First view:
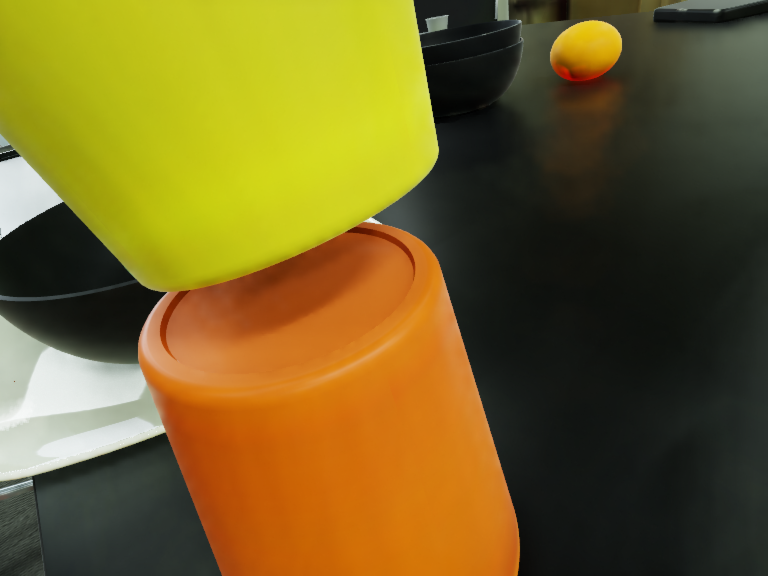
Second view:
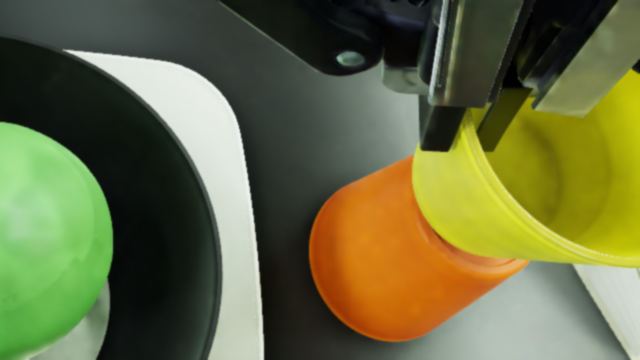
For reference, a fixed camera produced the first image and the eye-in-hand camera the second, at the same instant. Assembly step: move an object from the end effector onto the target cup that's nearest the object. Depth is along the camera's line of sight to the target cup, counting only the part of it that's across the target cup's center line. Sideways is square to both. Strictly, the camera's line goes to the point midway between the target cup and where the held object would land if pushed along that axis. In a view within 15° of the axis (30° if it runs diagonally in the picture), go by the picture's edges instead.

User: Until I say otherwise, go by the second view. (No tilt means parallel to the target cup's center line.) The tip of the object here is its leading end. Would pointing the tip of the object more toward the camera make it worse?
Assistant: No
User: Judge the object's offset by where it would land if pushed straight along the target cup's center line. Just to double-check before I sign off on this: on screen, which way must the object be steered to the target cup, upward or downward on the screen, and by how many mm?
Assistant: Downward, 6 mm
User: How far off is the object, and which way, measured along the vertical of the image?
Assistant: 6 mm toward the top
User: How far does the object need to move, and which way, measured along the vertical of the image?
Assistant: 6 mm toward the bottom
